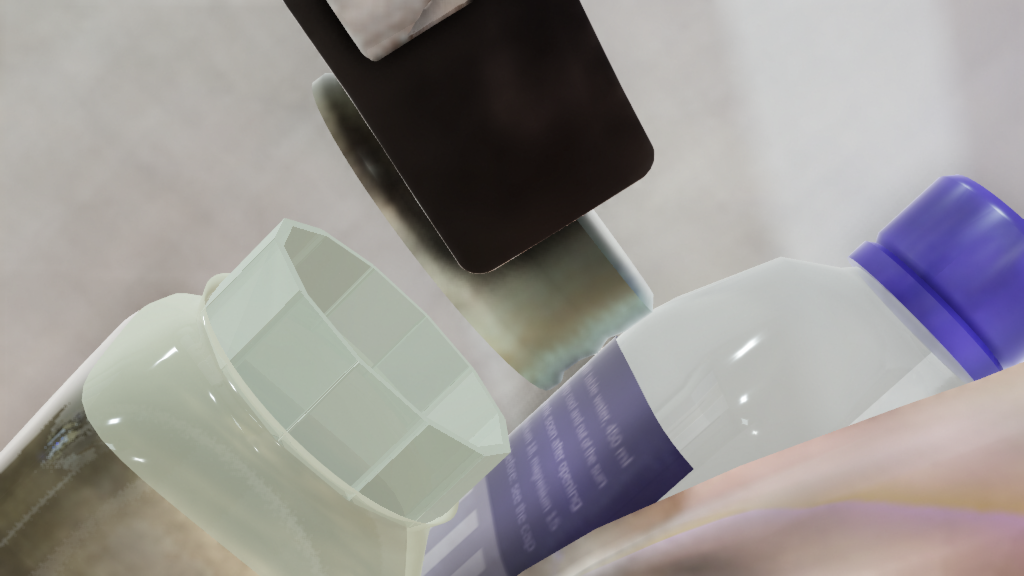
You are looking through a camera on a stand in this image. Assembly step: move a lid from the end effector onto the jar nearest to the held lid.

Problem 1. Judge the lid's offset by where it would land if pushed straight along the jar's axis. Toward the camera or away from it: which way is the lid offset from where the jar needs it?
Toward
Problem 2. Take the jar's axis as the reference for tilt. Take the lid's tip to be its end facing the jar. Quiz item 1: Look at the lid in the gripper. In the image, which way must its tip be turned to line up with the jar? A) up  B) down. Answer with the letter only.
B
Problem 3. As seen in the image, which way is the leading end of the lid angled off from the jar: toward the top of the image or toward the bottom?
top
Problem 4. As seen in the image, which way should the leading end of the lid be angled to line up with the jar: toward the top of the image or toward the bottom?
bottom
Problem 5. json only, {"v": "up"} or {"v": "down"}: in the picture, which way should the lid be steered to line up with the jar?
{"v": "down"}
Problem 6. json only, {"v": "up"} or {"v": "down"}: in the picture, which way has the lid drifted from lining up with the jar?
{"v": "up"}
